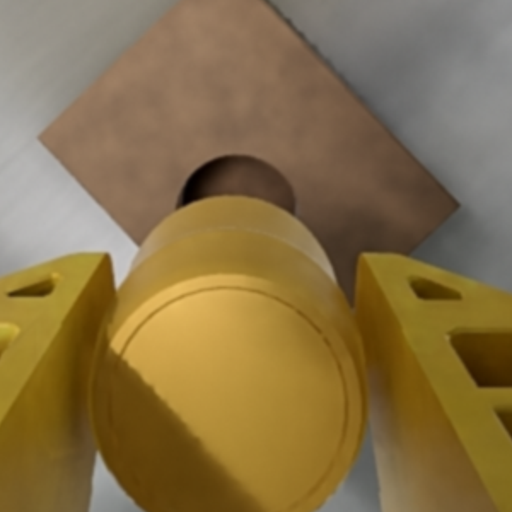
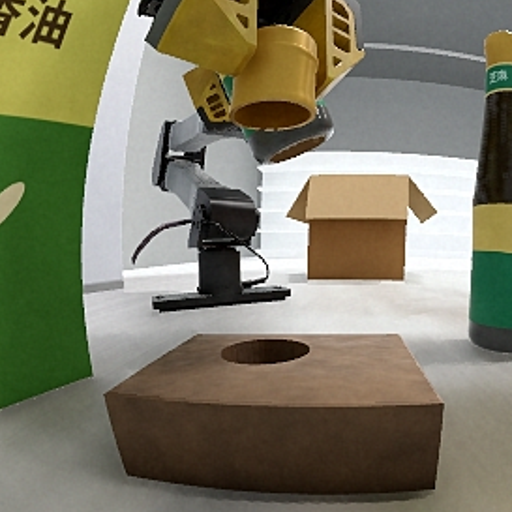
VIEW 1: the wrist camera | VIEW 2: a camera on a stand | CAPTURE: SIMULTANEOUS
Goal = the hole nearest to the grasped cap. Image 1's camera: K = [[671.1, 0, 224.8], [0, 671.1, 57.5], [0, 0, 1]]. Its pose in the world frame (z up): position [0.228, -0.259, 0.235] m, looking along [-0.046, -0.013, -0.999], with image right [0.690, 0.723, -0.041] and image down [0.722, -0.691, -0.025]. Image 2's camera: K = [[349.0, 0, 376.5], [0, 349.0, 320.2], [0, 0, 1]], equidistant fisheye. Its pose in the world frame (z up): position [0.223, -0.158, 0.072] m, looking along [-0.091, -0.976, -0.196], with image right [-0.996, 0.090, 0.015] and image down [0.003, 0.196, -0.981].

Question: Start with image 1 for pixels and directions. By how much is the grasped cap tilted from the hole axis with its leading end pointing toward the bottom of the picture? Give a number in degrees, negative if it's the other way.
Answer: -1

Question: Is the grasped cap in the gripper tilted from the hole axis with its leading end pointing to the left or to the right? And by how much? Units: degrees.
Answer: left, 1°

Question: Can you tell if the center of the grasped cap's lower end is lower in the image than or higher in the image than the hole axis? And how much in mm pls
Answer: higher, 6.2 mm

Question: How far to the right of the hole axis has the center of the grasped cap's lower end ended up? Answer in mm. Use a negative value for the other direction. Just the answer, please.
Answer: 1.2

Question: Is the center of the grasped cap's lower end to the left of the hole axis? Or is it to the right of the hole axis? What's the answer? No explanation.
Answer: right
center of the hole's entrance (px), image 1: (237, 216)
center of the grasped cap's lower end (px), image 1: (231, 299)
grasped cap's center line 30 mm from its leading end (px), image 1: (228, 390)
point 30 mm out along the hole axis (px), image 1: (234, 242)
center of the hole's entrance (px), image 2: (264, 350)
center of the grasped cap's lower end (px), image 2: (272, 116)
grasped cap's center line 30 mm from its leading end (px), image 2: (276, 52)
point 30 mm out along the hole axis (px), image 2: (261, 275)
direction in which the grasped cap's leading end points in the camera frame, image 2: [0.01, 0.98, 0.20]
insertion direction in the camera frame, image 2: [-0.02, 0.98, 0.20]
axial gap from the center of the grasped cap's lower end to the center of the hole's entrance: 92.2 mm
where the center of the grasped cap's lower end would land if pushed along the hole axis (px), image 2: (270, 354)
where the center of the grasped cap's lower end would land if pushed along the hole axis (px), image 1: (241, 196)
